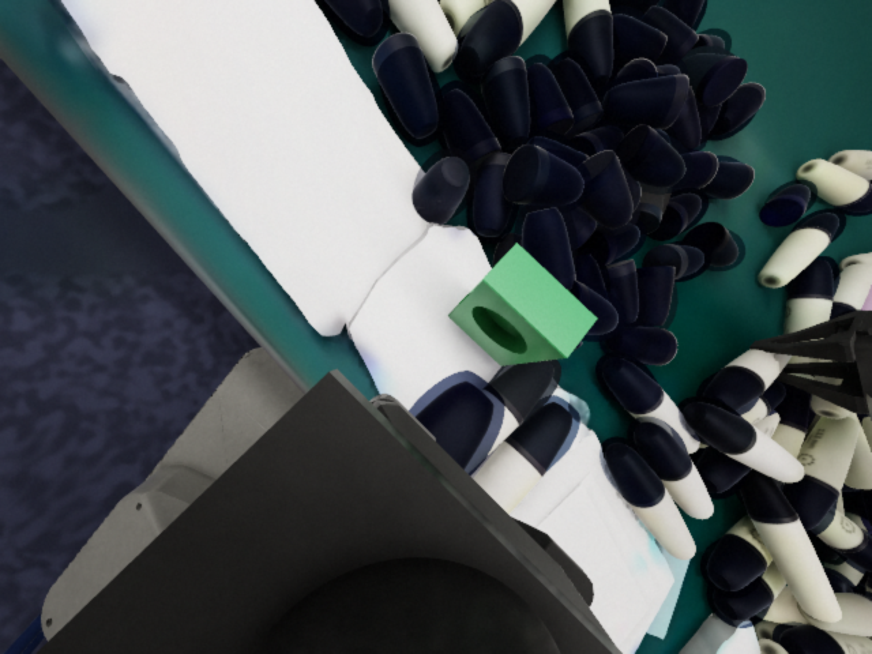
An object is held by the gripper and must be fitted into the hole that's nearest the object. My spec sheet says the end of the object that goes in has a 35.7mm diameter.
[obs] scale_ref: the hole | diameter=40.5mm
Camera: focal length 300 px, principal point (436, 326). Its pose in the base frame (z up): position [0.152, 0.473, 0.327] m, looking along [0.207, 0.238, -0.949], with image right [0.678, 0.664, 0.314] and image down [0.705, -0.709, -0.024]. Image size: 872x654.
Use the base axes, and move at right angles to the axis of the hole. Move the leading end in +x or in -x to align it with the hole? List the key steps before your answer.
Move right ≈ -14.0 mm, along [0.91, 0.00, 0.41]
Move away from the camera ≈ 19.8 mm, along [0.41, 0.00, -0.91]
x: -14.0 × 0.91 + 19.8 × 0.41 = -4.6 mm
So: -x
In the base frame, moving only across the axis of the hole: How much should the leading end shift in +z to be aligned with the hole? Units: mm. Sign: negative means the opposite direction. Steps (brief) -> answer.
Move right ≈ -14.0 mm, along [0.91, 0.00, 0.41]
Move away from the camera ≈ 19.8 mm, along [0.41, 0.00, -0.91]
z: -14.0 × 0.41 + 19.8 × -0.91 = -23.8 mm
So: -23.8
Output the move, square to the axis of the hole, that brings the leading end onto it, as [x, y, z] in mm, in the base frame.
[-4.7, 0.0, -23.8]
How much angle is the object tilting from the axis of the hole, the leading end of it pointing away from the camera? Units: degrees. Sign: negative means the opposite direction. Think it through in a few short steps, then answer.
If it were straight, the object would be seen about 78° from end-on
It's seen about 77° from end-on
Its rear end leans 78 - 77 = 1° toward the camera, so its leading end points away from the camera
So: 1
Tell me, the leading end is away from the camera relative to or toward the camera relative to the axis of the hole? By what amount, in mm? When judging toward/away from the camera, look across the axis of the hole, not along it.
Can't tell exactly from this view: somewhere between 24.0 mm toward and 14.0 mm toward. A closer look or another angle would help.
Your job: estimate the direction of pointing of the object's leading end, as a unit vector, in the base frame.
[0.01, 1.00, -0.02]
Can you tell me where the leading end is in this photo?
(485, 385)
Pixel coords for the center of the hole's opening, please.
(498, 330)
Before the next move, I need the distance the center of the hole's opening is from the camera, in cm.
18.5 cm
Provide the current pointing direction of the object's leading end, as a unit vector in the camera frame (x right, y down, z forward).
[0.67, -0.70, 0.26]
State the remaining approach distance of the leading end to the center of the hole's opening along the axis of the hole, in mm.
34.8 mm
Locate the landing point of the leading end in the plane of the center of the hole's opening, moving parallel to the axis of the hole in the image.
(526, 336)
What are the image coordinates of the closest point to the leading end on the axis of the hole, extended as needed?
(461, 373)
